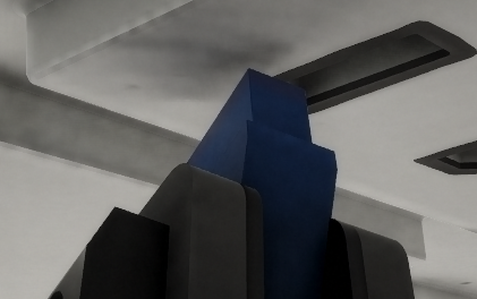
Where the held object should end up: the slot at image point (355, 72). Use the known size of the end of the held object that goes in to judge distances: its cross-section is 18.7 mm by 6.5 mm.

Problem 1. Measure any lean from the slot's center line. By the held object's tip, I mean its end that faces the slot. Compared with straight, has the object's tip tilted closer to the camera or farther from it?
Farther from the camera.
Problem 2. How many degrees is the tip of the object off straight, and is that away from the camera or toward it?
27°, away from the camera
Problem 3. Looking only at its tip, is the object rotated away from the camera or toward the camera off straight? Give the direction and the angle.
Away from the camera, 27°
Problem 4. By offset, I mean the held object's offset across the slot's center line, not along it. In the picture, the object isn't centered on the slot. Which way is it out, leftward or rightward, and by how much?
Leftward, 13.2 mm
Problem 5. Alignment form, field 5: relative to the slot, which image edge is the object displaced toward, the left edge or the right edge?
Left edge
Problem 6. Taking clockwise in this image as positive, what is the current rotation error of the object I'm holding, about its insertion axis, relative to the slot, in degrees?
-22°
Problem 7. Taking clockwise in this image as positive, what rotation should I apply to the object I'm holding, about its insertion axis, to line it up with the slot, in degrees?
+22°
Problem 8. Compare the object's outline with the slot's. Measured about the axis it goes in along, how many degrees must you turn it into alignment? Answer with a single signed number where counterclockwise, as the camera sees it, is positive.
-22 degrees
